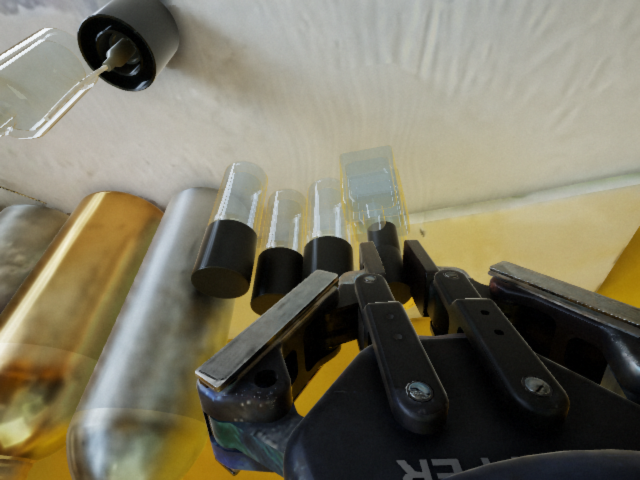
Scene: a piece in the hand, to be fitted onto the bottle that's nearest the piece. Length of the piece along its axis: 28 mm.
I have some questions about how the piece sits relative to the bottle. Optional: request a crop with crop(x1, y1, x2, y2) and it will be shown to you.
crop(330, 180, 470, 320)
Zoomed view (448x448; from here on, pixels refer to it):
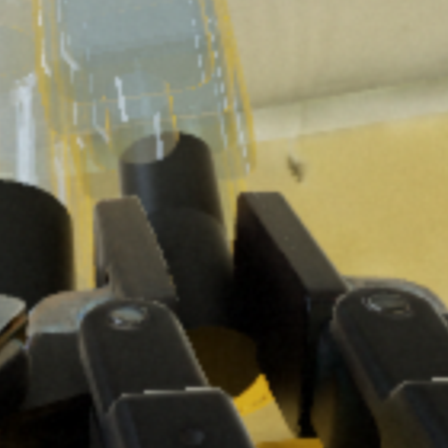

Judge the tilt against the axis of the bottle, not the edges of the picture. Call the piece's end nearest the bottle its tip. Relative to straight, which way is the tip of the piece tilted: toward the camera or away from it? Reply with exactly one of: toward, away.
away

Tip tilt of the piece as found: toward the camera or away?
As found, the tip is tilted 10° away from the camera.

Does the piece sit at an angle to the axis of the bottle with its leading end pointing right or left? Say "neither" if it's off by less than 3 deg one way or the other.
left

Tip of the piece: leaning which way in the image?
Left

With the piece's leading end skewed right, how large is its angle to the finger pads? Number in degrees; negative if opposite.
0

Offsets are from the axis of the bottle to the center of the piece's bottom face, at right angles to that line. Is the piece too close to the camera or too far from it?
Too far

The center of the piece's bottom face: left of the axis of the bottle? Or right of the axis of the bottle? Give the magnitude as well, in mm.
right, 2.2 mm

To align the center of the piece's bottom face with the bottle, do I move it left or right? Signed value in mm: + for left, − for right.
2.2
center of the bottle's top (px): (142, 140)
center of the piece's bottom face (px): (170, 250)
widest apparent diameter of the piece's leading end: 113 px
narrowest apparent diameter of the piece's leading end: 81 px
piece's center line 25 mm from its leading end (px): (198, 358)
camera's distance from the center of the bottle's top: 19.5 cm
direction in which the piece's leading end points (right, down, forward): [-0.02, -0.62, 0.78]
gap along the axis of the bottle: 20.1 mm
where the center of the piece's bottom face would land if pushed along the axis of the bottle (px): (158, 163)
